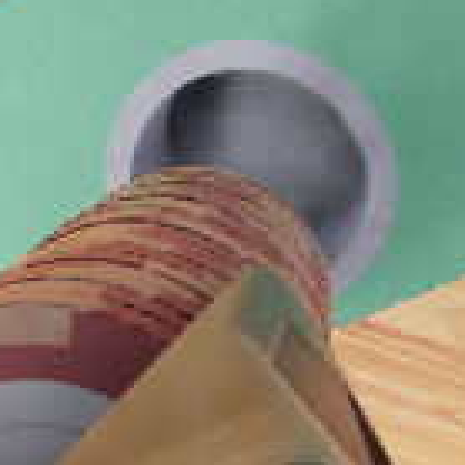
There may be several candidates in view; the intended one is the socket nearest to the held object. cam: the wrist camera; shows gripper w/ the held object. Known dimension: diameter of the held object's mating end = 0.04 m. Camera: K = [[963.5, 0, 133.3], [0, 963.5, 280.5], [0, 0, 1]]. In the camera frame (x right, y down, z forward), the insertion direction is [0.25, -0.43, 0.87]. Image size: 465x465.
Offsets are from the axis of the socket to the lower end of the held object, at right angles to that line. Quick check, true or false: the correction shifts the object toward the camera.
True

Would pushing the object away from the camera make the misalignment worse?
Yes

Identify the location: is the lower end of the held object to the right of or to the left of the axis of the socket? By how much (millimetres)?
0 mm

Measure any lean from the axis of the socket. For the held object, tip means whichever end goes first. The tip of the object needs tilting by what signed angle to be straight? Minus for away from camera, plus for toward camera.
+9.6°

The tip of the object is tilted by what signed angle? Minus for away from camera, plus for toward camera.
-9.6°

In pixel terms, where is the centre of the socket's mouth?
(245, 187)

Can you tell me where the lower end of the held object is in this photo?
(196, 300)

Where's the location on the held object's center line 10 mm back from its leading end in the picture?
(183, 321)

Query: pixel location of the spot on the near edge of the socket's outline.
(292, 77)

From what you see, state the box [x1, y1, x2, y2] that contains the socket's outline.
[130, 68, 368, 294]

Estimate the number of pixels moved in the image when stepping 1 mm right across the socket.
5.9

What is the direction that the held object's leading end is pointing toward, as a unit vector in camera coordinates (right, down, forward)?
[0.24, -0.27, 0.93]

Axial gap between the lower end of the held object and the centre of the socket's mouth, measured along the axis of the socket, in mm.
31 mm

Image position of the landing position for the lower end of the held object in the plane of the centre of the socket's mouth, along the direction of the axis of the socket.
(230, 221)

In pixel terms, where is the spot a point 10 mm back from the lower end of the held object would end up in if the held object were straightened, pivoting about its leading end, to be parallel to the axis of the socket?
(182, 333)
